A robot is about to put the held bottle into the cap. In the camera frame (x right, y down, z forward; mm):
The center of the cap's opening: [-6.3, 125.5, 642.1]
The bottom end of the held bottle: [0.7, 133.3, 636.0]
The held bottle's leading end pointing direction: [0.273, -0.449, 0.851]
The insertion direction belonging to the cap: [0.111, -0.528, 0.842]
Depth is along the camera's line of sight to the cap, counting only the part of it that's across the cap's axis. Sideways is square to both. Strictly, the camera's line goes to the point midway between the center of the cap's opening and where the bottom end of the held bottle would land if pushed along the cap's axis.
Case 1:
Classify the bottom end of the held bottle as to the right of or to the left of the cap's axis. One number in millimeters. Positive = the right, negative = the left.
8.3
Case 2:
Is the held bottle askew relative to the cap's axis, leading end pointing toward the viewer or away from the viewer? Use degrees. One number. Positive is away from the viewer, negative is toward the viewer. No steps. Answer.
3
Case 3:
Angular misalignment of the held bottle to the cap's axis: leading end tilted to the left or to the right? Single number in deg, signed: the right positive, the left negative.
10
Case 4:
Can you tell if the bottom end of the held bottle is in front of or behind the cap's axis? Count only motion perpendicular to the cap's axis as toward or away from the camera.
behind
